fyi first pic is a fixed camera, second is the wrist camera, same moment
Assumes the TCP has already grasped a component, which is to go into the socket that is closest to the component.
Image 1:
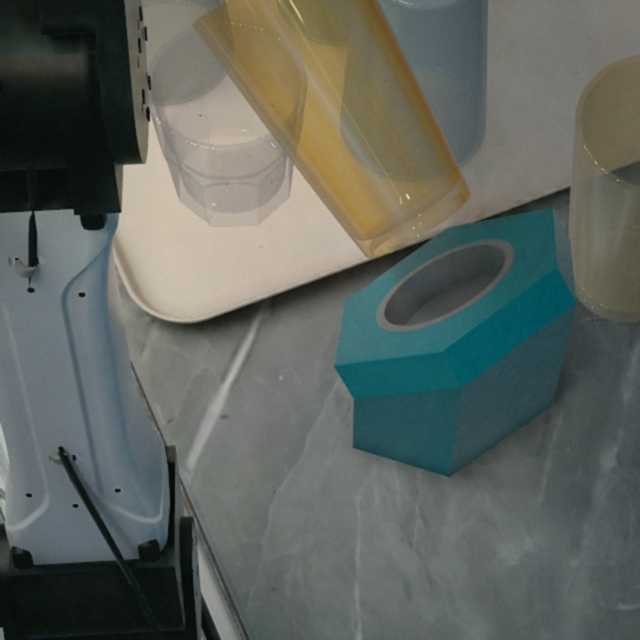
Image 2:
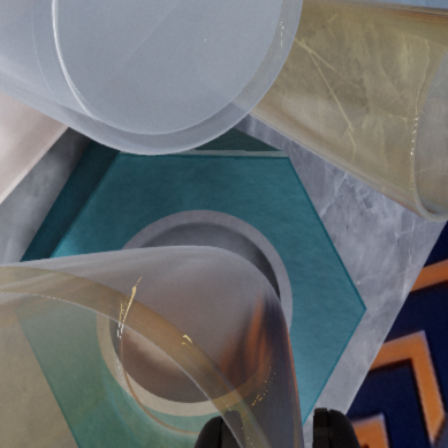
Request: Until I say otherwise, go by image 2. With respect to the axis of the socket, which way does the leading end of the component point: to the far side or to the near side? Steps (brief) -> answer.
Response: Leading end at [200, 339]
50 mm back along its center line: [161, 392]
If it were straight, that would be at [194, 420]
The difference has a component of 25.7 px to the near side
At about 4.24 px/mm, that's 25.7 / 4.24 = 6.1 mm
Its back end leans asin(6.1 / 50) = 7° that way, so its leading end points to the far side
So: Far side
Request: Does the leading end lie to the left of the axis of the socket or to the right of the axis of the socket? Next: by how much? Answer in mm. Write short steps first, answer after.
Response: Leading end at [200, 339], socket at [196, 310]
Gap along the axis ≈ 32.8 mm
Pushed straight in, it lands at [203, 304]
Its miss has a component of 6.4 px right
Scale that way ≈ 2.56 px/mm
Offset = 6.4 / 2.56 = 2.5 mm
So: Right, 2.5 mm
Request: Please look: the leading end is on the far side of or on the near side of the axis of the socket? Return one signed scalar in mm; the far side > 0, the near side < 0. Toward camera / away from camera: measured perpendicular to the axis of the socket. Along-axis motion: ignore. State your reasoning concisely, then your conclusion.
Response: Image 2: leading end at [200, 339], socket at [196, 310]
Image 1: leading end at [419, 226], socket at [444, 284]
Let g be the gap along the axis, d the offset away from image 2's camera, and s the offset to the right in image 2
s ≈ 2.5 mm
In image 2 it looks 8.6 mm out along the axis: 0.33 g + 0.94 d - 0.01 s = 8.6
In image 1 it looks 30.2 mm out along the axis: 0.92 g - 0.27 d - 0.28 s = 30.2
Solving: g = 32.9 mm, d = -2.4 mm
So: -2.4
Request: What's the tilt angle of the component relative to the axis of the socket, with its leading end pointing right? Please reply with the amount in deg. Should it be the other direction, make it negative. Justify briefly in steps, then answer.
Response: Leading end at [200, 339]
50 mm back along its center line: [161, 392]
If it were straight, that would be at [194, 420]
The difference has a component of 36.0 px left
At about 3.92 px/mm, that's 36.0 / 3.92 = 9.2 mm
Its back end leans asin(9.2 / 50) = 11° that way, so its leading end points right
So: +11
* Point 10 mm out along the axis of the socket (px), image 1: [435, 268]
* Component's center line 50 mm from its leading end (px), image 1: [365, 139]
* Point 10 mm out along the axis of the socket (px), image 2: [195, 320]
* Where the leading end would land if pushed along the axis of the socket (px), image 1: [450, 281]
